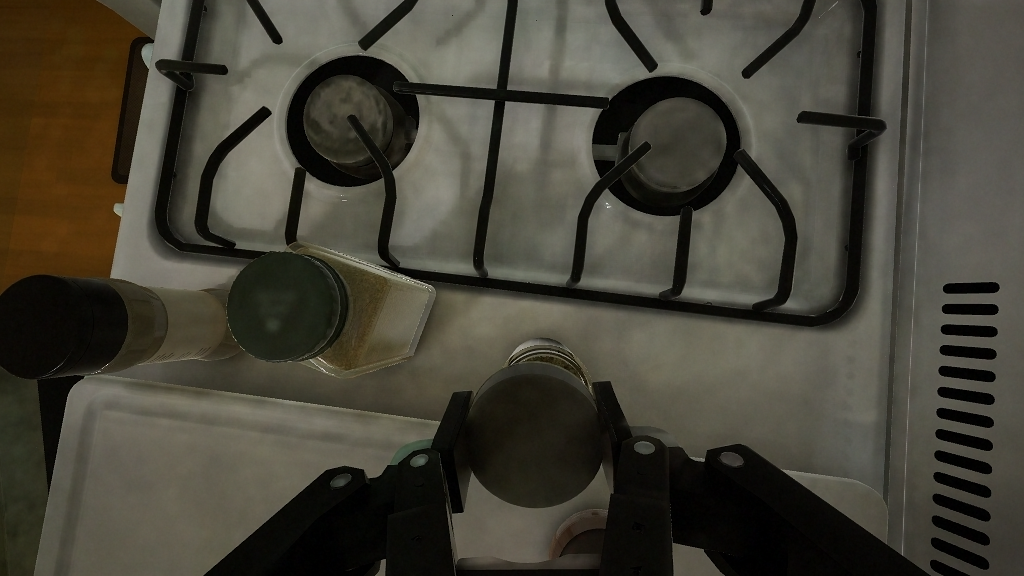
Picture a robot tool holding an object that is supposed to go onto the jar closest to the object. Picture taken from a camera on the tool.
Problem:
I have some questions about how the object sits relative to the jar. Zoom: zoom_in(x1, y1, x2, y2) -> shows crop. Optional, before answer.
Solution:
zoom_in(390, 300, 640, 550)
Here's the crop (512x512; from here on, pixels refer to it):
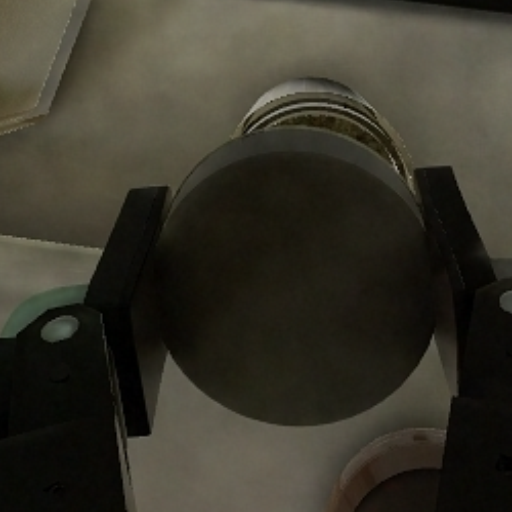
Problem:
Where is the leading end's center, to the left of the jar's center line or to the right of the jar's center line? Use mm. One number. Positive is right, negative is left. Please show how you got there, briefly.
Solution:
Leading end at (294, 254), jar at (316, 205)
Gap along the axis ≈ 25.2 mm
Pushed straight on, it lands at (295, 221)
Its miss has a component of 20.6 px left
Scale that way ≈ 5.03 px/mm
Offset = 20.6 / 5.03 = 4.1 mm
So: -4.1
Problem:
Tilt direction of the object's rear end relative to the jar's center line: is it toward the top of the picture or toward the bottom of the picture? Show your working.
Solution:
Leading end at (294, 254)
10 mm back along its center line: (293, 283)
If it were straight, that would be at (294, 270)
The difference has a component of 12.5 px toward the bottom of the picture
At about 6.53 px/mm, that's 12.5 / 6.53 = 1.9 mm
Its rear end leans asin(1.9 / 10) = 11° that way, so its leading end points toward the top of the picture
So: Down
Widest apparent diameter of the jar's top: 203 px
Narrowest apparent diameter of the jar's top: 195 px
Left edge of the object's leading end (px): (161, 252)
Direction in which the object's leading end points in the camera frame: [0.07, -0.11, 0.99]
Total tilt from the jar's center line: 11 deg
